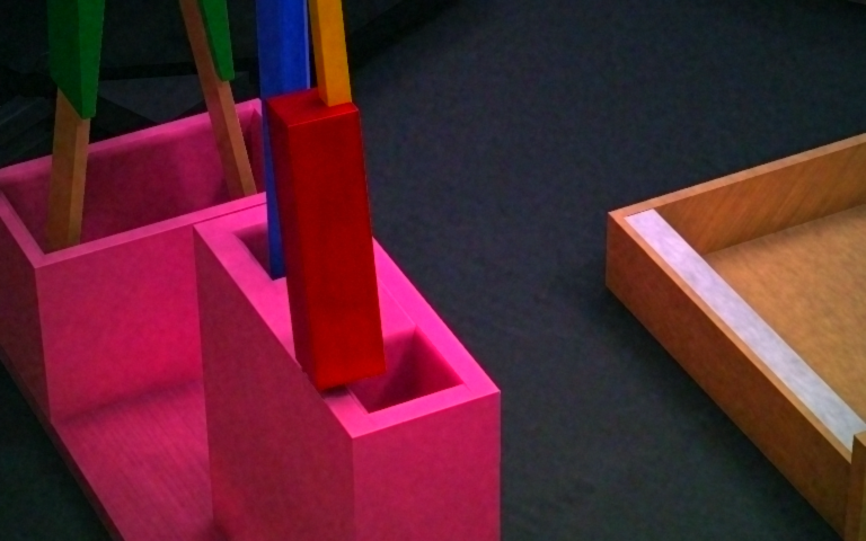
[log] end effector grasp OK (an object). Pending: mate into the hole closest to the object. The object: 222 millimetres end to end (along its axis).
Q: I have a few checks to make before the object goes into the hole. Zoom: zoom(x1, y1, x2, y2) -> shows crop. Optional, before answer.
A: zoom(140, 80, 540, 480)
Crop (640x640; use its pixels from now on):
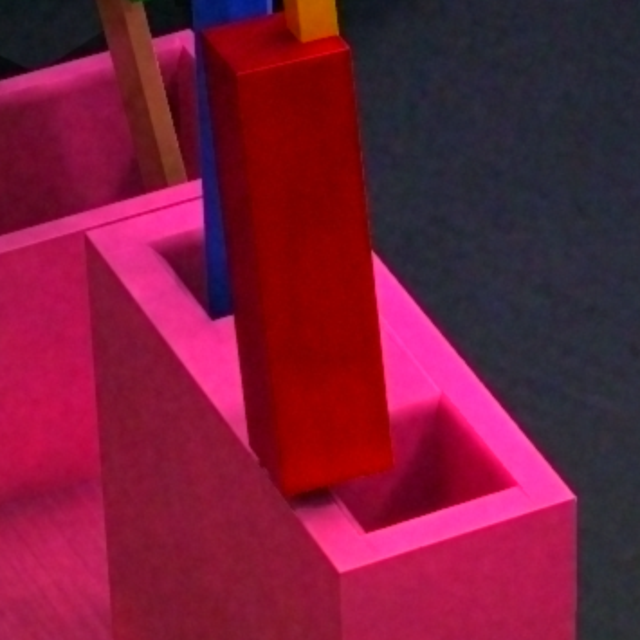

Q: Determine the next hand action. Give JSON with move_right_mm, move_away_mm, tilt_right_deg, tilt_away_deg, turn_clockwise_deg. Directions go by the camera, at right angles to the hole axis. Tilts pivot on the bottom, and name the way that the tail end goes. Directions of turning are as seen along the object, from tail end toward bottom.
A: {"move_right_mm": 10.4, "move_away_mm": 2.7, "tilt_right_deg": 4, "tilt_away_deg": -9, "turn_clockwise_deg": -5}

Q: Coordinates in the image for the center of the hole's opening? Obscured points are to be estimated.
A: (401, 461)

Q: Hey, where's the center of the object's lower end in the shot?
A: (321, 458)

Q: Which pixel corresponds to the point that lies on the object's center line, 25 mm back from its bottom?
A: (302, 287)

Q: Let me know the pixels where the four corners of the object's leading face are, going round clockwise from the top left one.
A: (248, 446), (356, 419), (395, 469), (285, 497)

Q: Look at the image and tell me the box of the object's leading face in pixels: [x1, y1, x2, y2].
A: [248, 419, 395, 497]

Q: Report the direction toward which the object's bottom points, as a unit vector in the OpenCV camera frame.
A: [0.08, 0.88, 0.47]

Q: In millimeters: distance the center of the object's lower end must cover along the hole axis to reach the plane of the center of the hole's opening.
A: 3.1 mm

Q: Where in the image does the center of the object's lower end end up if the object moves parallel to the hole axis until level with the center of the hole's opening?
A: (322, 476)

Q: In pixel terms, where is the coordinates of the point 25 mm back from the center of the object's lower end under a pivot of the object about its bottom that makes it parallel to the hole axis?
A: (315, 302)

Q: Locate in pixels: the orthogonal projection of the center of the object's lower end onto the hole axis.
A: (401, 442)
